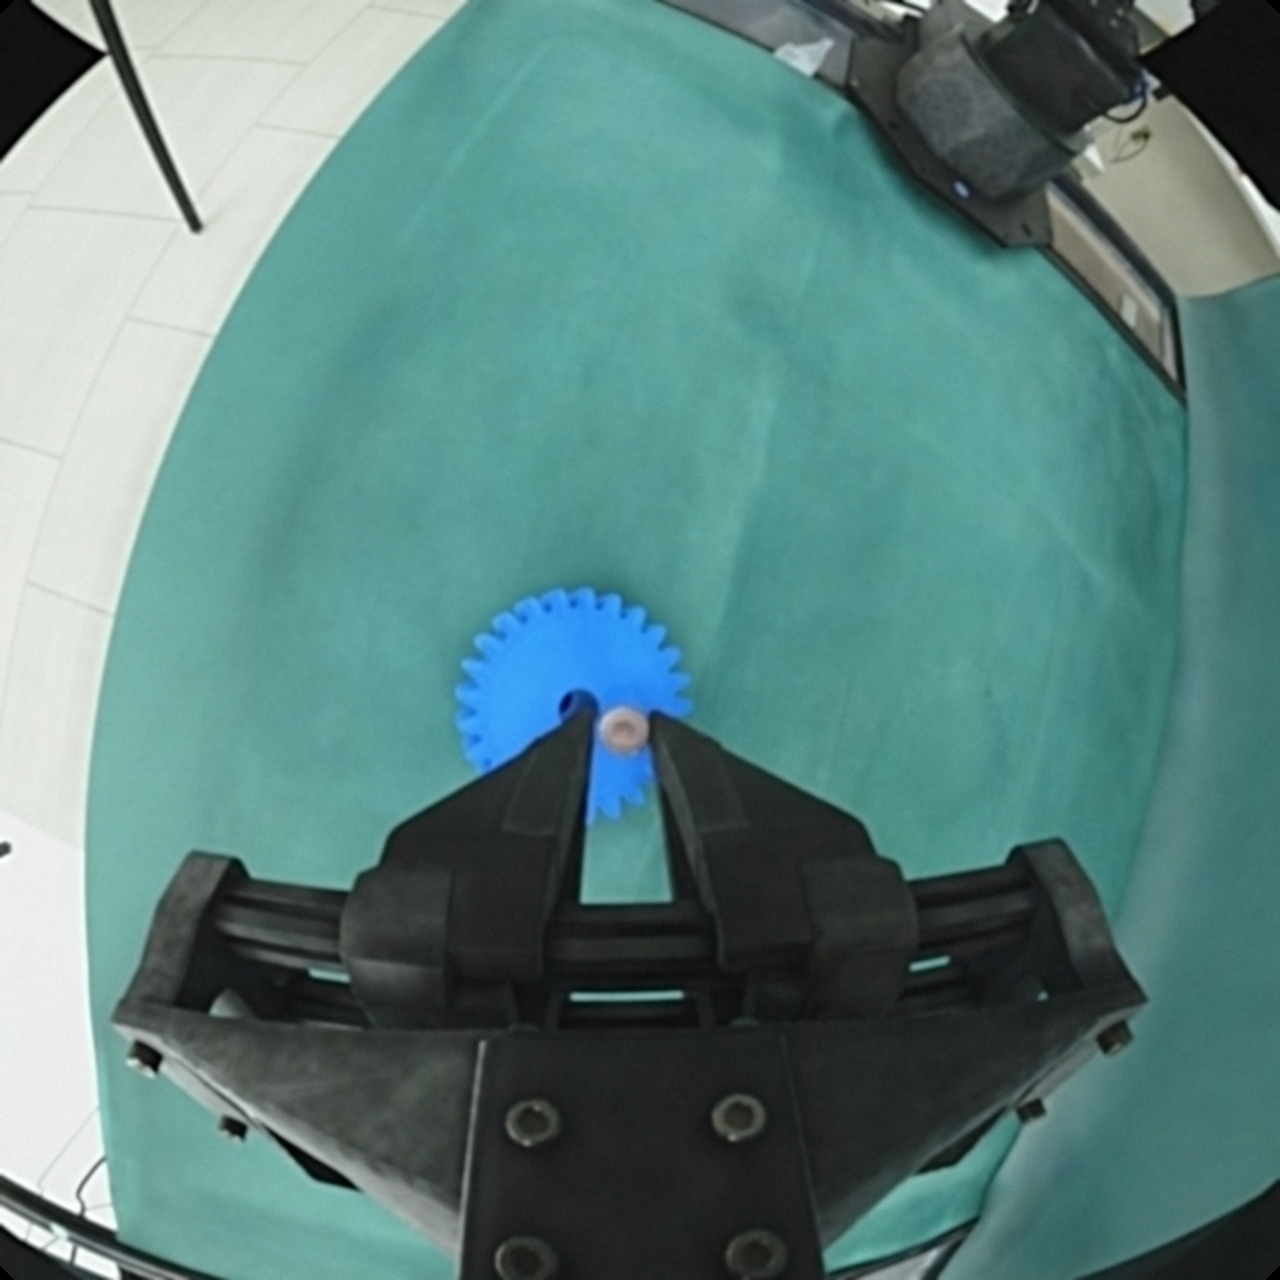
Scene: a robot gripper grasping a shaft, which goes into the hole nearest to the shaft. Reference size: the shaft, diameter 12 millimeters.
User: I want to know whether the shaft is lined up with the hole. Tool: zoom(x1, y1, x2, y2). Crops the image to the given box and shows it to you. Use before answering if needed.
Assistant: zoom(520, 560, 750, 790)
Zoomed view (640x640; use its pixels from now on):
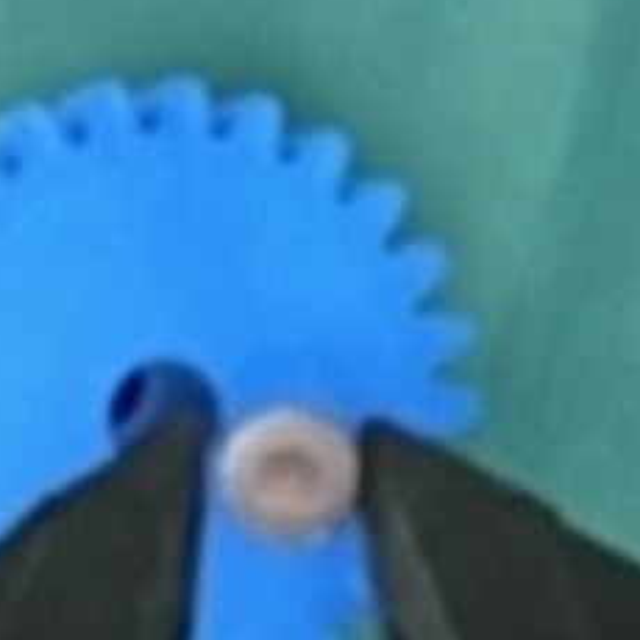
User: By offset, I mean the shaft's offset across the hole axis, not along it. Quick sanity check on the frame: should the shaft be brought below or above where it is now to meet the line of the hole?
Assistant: Below
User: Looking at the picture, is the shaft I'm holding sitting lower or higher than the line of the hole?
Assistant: higher
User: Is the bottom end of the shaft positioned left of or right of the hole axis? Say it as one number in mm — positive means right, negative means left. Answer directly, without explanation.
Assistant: 9
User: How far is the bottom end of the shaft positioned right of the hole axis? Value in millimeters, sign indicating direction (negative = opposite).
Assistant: 9
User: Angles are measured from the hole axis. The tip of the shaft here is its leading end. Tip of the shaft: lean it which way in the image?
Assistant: Left
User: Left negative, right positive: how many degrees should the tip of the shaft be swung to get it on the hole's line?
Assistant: -15°
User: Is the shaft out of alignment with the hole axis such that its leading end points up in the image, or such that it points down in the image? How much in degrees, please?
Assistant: up, 1°
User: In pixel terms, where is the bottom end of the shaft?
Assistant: (275, 404)
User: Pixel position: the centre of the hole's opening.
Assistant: (166, 416)
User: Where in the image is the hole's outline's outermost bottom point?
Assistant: (166, 472)
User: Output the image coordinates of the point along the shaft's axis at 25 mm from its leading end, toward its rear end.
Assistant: (282, 436)
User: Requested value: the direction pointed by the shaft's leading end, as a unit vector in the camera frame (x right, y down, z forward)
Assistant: [-0.06, -0.02, 1.00]
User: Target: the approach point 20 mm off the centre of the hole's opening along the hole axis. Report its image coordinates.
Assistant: (206, 436)
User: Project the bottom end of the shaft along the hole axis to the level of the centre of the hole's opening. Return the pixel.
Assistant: (238, 391)
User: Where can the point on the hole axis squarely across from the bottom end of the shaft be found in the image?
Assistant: (198, 432)
